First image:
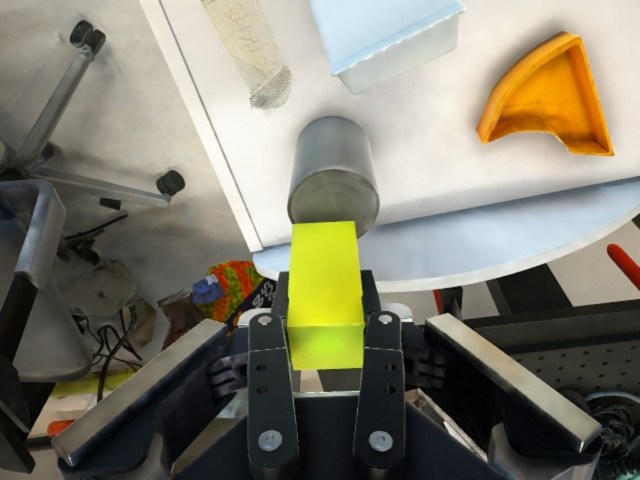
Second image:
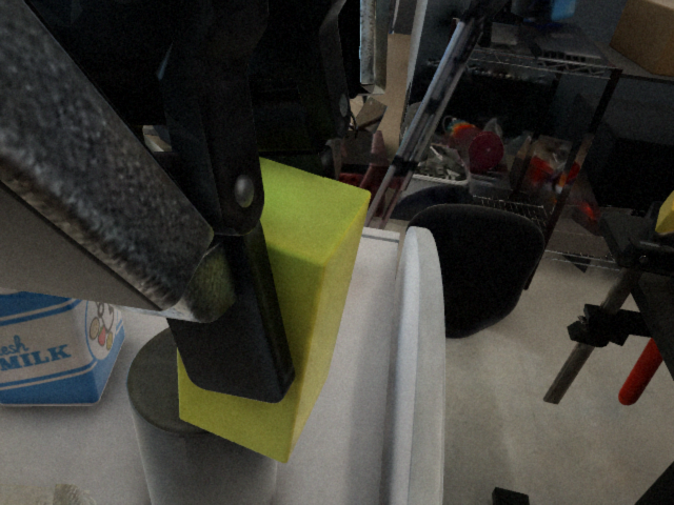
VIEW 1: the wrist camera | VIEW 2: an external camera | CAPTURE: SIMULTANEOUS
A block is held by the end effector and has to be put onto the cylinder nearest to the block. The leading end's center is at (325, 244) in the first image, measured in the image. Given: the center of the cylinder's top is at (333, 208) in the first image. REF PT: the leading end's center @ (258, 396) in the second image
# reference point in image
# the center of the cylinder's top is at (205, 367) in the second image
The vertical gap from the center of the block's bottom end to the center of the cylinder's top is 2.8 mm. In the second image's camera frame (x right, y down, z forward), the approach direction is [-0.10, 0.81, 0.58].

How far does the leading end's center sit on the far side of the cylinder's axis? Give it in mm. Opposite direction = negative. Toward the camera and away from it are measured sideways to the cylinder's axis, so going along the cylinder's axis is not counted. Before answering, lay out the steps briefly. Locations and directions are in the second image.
The second image: leading end at (258, 396), cylinder at (205, 367)
The first image: leading end at (325, 244), cylinder at (333, 208)
Let g be the gap along the axis, d the offset away from the second image's camera, and s the offset to the right in the second image
s ≈ 13.9 mm
In the second image it looks -9.4 mm out along the axis: 0.66 g + 0.75 d - 0.05 s = -9.4
In the first image it looks 17.6 mm out along the axis: 0.55 g - 0.45 d + 0.7 s = 17.6
Solving: g = 2.8 mm, d = -14.1 mm
Final answer: -14.1
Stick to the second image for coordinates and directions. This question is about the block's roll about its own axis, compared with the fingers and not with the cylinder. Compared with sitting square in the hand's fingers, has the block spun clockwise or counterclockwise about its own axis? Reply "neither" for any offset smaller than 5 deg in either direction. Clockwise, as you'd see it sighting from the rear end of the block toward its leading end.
neither
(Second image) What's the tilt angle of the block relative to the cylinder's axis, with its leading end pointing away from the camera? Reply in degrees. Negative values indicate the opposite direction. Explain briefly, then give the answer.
Leading end at (258, 396)
50 mm back along its center line: (275, 245)
If it were straight, that would be at (260, 242)
The difference has a component of 2.3 px towards the camera
At about 2.81 px/mm, that's 2.3 / 2.81 = 0.8 mm
Its rear end leans asin(0.8 / 50) = 1° that way, so its leading end points away from the camera
Final answer: 1
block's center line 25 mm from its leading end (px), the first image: (325, 281)
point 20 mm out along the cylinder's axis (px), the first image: (333, 234)
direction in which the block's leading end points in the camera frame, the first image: [-0.01, -0.66, 0.75]
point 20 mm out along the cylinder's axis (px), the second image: (201, 316)
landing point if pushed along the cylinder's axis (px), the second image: (258, 403)
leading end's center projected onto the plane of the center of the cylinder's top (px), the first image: (325, 241)
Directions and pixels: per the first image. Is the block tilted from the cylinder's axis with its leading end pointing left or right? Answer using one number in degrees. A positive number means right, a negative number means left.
-1
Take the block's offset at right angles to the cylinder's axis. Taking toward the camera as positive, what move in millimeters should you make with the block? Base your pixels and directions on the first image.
19.3 mm
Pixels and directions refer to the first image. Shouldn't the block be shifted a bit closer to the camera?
Yes
